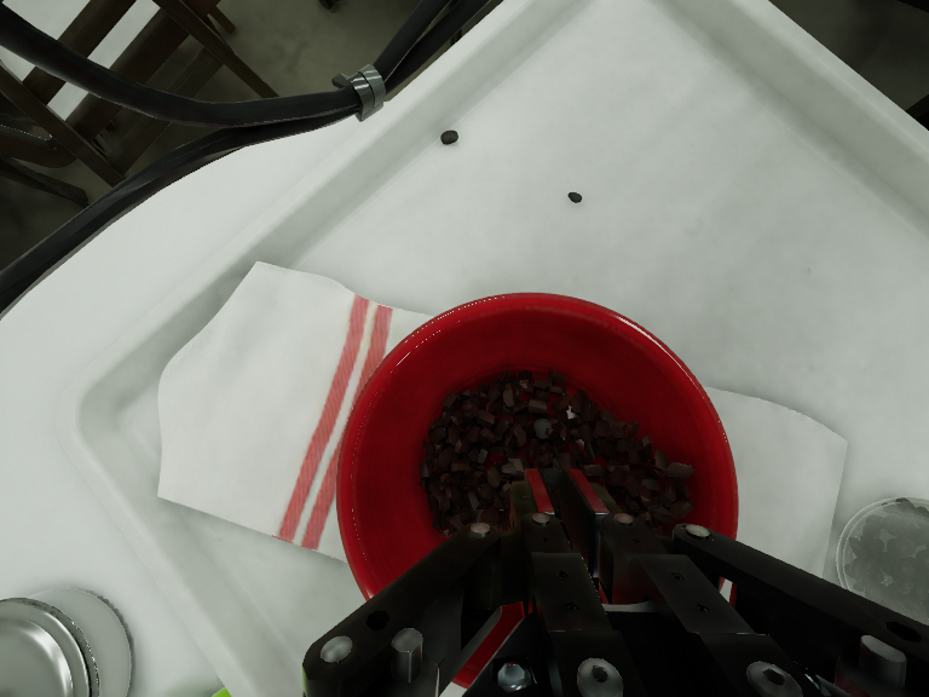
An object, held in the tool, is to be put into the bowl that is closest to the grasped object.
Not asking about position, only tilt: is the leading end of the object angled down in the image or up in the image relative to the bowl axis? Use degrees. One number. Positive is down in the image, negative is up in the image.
9
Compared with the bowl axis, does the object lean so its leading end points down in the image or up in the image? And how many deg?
9 degrees down
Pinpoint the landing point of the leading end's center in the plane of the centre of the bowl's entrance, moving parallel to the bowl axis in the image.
(550, 477)
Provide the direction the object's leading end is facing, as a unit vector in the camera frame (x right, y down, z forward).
[0.02, 0.28, 0.96]
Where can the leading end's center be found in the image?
(550, 478)
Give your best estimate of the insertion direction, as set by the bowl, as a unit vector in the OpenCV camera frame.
[0.08, 0.12, 0.99]
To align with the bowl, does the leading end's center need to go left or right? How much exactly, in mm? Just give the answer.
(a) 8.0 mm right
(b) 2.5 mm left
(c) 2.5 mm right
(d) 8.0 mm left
d
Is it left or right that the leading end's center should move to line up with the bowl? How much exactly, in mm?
8.0 mm left
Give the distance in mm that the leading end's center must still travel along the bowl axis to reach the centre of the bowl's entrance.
Unclear when looking along the axis: about 0 to 14 mm. A look from the side would help.
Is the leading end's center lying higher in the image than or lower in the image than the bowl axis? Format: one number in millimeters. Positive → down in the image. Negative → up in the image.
-5.4
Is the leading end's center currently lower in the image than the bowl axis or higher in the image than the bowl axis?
higher
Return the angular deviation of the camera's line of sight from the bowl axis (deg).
13
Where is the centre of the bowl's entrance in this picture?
(530, 491)
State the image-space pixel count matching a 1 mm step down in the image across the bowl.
2.5
